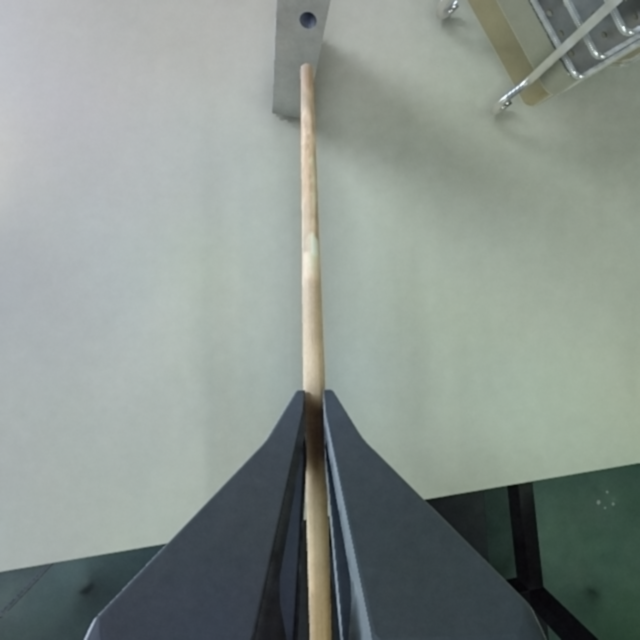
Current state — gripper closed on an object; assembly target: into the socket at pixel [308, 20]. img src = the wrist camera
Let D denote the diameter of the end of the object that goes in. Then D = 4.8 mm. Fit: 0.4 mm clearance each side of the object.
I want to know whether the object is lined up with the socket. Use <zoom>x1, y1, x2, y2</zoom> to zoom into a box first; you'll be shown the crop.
<zoom>230, 0, 400, 170</zoom>
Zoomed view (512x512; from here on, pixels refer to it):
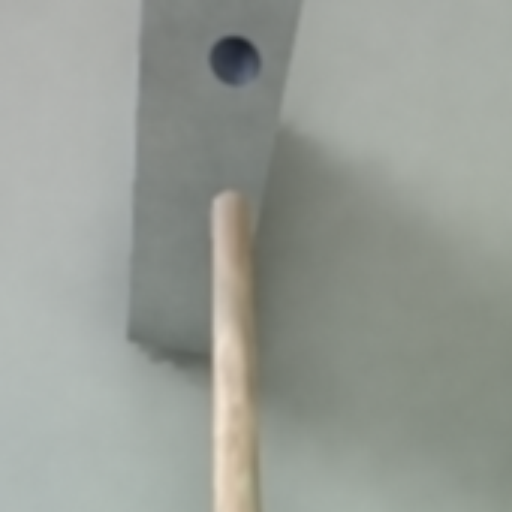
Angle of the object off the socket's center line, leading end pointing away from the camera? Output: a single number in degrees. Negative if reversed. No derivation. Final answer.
-0.8
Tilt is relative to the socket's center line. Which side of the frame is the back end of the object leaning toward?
Right
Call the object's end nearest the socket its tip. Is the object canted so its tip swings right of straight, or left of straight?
Left
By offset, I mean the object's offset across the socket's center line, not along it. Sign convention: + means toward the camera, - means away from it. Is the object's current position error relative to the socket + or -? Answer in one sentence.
The error is -.
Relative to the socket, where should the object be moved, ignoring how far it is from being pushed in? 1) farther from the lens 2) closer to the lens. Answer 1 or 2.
2
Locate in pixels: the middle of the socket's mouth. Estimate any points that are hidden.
(234, 61)
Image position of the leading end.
(231, 204)
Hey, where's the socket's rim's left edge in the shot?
(208, 58)
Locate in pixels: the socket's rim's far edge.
(234, 86)
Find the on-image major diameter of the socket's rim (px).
54
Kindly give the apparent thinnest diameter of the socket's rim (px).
49
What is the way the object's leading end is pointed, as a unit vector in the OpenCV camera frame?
[-0.03, -1.00, 0.00]
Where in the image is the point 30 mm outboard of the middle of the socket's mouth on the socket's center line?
(224, 334)
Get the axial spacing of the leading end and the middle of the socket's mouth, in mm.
8
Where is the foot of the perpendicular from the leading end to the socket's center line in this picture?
(232, 136)
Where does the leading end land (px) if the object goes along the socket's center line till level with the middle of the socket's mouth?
(233, 135)
